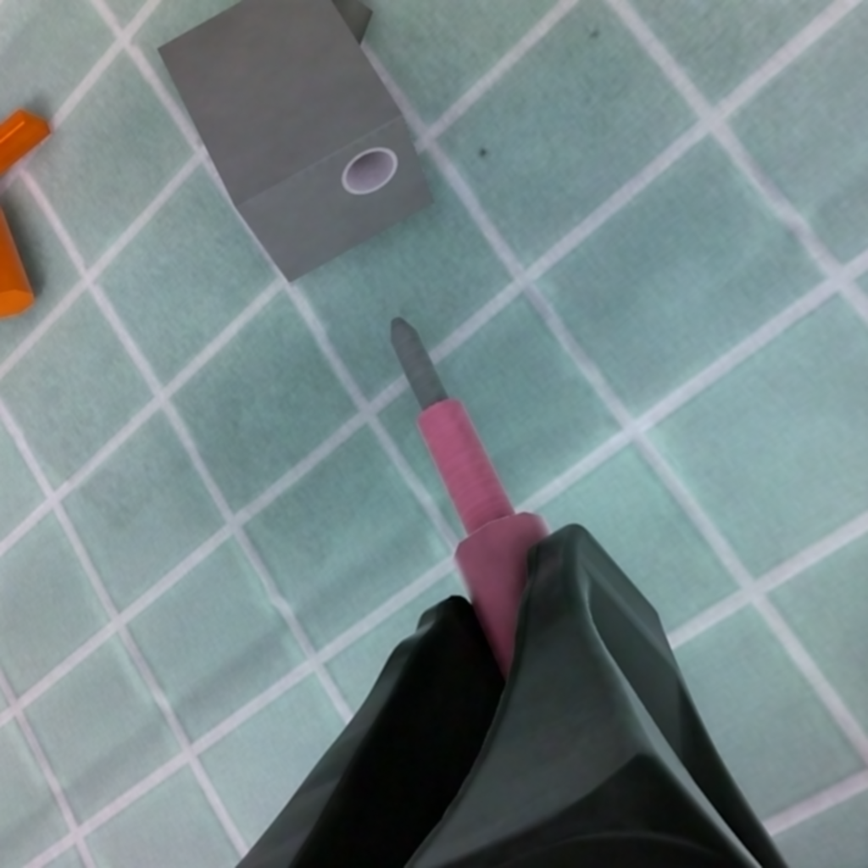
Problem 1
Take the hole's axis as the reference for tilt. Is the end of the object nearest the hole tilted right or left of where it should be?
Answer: right

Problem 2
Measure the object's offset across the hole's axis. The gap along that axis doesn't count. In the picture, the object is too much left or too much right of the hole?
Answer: Too much left

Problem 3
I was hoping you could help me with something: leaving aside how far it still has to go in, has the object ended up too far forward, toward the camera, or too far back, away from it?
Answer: forward

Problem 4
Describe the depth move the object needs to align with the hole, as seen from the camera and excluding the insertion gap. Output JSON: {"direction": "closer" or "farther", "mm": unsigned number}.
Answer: {"direction": "farther", "mm": 6.1}

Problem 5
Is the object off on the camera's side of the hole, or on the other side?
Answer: the camera's side

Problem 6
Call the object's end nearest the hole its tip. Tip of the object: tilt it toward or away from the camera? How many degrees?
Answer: Toward, 2°

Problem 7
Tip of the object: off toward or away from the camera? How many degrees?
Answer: Away, 2°

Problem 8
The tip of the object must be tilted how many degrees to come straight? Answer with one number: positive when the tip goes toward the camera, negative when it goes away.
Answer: +2°
